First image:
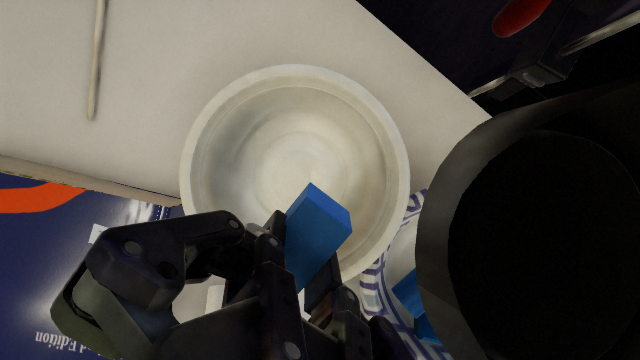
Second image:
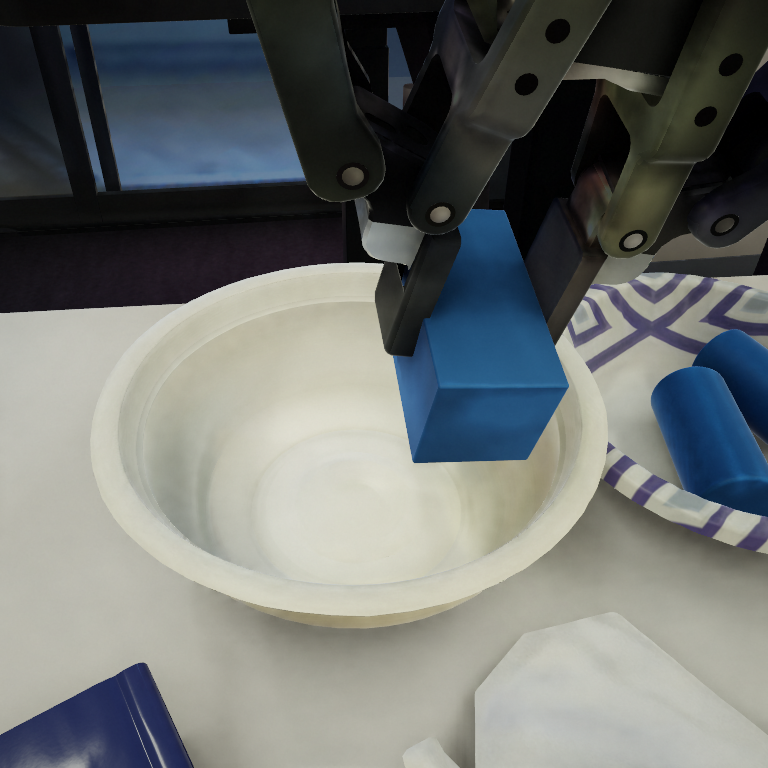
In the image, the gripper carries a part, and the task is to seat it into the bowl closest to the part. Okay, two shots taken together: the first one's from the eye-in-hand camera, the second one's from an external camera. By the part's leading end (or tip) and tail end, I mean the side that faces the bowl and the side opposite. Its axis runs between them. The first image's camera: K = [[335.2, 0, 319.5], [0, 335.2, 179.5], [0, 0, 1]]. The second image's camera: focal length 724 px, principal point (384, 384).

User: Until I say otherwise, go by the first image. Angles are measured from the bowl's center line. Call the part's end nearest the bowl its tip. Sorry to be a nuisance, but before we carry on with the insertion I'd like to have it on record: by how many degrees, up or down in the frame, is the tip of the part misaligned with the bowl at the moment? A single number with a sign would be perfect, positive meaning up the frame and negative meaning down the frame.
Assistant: +13°

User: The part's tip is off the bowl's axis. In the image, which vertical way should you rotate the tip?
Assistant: Down

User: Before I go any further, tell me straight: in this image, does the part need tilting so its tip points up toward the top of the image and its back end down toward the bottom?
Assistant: No

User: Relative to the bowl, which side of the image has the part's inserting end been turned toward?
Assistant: Right

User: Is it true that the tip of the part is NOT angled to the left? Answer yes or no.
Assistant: yes

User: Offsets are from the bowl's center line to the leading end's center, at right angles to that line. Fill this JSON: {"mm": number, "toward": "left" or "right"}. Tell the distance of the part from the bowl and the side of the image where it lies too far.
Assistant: {"mm": 4.2, "toward": "right"}

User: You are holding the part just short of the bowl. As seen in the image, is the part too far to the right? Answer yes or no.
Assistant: Yes

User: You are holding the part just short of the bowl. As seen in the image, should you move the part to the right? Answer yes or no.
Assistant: No

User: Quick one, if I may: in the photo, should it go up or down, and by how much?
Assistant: Up, 32.1 mm

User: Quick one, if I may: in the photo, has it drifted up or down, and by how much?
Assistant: Down, 32.1 mm

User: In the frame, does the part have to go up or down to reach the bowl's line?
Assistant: It has to go up in the frame.
